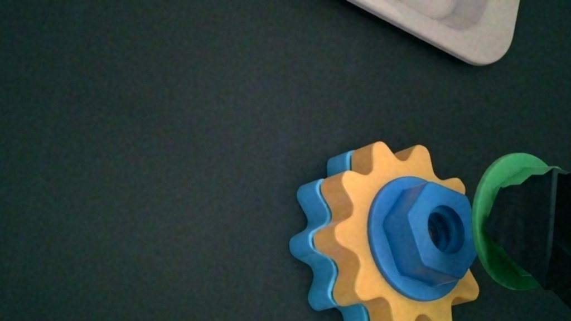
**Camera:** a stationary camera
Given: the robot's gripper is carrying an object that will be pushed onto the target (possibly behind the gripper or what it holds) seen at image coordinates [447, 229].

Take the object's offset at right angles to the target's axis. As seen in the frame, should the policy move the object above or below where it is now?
Above
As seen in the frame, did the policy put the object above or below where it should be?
Below
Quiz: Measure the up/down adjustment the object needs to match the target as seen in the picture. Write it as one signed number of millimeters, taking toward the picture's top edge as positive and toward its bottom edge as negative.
+2.8 mm
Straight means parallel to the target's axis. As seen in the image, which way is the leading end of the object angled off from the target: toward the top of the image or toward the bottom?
top
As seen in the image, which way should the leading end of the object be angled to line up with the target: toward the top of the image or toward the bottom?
bottom
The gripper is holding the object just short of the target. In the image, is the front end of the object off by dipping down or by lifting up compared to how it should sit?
up
